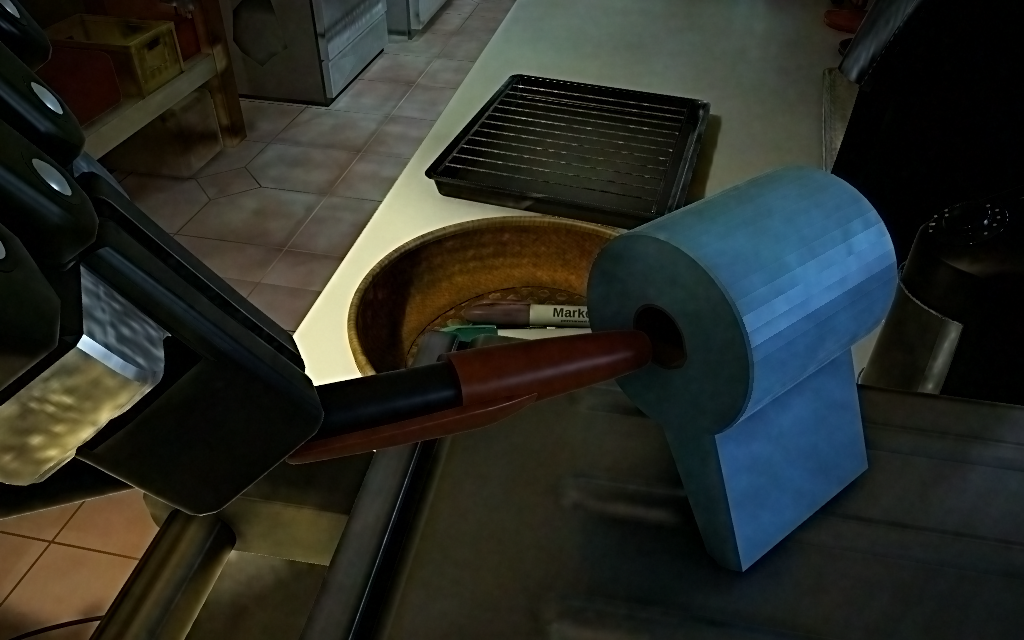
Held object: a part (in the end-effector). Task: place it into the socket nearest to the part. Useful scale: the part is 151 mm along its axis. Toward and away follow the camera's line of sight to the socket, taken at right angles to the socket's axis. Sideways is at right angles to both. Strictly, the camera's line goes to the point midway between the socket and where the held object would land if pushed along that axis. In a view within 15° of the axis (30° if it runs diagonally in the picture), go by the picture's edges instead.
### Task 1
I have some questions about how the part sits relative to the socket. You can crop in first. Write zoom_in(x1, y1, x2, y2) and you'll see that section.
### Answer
zoom_in(470, 180, 780, 490)
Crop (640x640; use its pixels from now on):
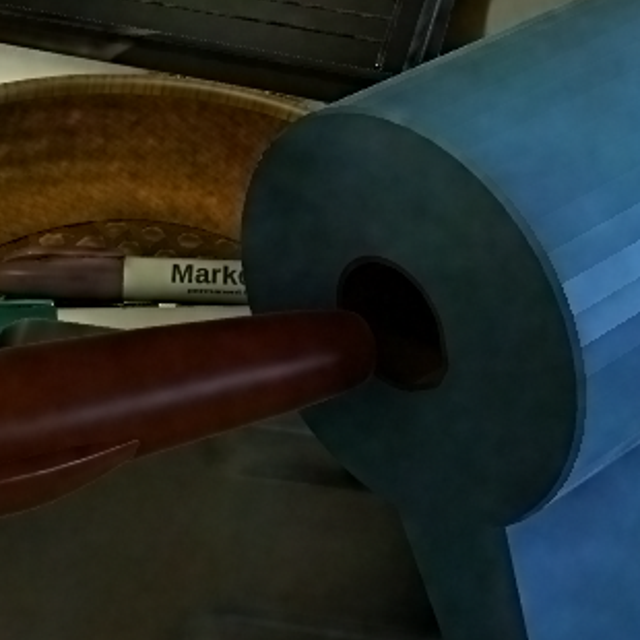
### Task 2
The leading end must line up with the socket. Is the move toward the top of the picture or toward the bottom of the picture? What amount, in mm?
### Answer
Up, 0.1 mm
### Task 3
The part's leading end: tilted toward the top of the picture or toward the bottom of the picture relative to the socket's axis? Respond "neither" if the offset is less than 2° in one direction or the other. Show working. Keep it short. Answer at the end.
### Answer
Leading end at (355, 346)
30 mm back along its center line: (39, 412)
If it were straight, that would be at (75, 499)
The difference has a component of 93.5 px toward the top of the picture
At about 13.13 px/mm, that's 93.5 / 13.13 = 7.1 mm
Its rear end leans asin(7.1 / 30) = 14° that way, so its leading end points toward the bottom of the picture
=> Down
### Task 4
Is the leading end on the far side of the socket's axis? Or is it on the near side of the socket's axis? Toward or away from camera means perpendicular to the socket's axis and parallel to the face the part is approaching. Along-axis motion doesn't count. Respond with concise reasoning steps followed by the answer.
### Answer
Leading end at (355, 346), socket at (391, 325)
Gap along the axis ≈ 3.1 mm
Pushed straight in, it lands at (380, 332)
Its miss has a component of 12.6 px to the far side
Scale that way ≈ 7.32 px/mm
Offset = 12.6 / 7.32 = 1.7 mm
=> Far side
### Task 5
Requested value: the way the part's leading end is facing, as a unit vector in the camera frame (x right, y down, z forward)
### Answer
[0.89, -0.15, 0.44]
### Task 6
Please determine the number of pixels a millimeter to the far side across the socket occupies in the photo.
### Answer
7.4
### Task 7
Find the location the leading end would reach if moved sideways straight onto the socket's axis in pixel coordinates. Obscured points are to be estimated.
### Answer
(365, 339)
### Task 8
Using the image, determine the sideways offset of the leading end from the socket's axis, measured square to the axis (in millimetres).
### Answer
1.7 mm
